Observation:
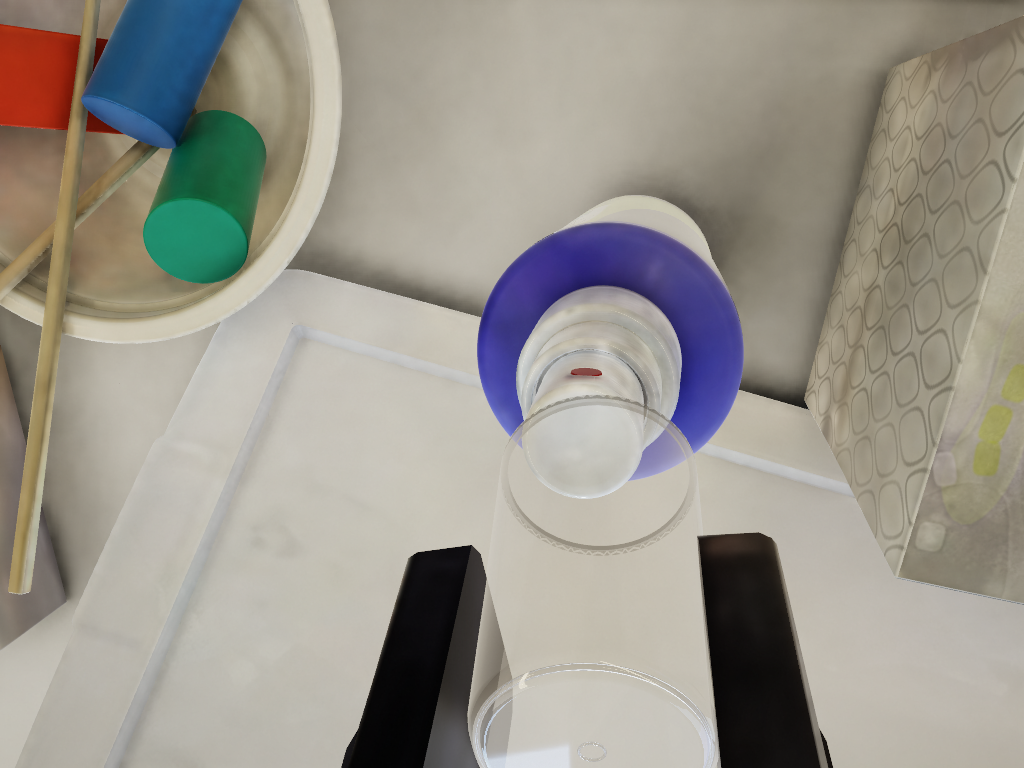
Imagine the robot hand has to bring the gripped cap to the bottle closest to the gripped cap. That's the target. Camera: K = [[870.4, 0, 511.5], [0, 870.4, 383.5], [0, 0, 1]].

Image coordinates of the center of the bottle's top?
[580, 444]

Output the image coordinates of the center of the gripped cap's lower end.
[597, 477]

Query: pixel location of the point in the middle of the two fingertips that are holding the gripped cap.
[595, 603]

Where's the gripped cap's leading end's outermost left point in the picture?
[501, 458]

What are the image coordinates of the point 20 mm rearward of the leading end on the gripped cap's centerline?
[595, 601]

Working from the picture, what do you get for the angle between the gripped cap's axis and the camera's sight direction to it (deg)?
37

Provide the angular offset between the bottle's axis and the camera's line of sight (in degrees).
19

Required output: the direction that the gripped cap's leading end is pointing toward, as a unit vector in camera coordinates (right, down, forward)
[0.10, -0.52, 0.85]

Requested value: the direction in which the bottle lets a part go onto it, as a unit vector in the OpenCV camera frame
[0.17, -0.24, 0.95]

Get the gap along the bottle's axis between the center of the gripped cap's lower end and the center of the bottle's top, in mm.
11.9

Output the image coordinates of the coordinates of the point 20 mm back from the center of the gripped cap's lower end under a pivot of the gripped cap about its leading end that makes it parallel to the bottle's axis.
[581, 549]

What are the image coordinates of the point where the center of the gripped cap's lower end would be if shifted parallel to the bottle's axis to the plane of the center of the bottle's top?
[604, 446]

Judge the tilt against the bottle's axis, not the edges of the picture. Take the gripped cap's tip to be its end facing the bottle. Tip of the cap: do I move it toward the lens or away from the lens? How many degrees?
Away from the lens, 16°

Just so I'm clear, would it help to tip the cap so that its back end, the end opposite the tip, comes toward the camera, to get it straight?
Yes

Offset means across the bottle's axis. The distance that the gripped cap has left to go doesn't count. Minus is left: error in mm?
3.1 mm

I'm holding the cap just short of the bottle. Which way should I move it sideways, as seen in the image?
Left.

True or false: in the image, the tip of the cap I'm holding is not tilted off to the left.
False
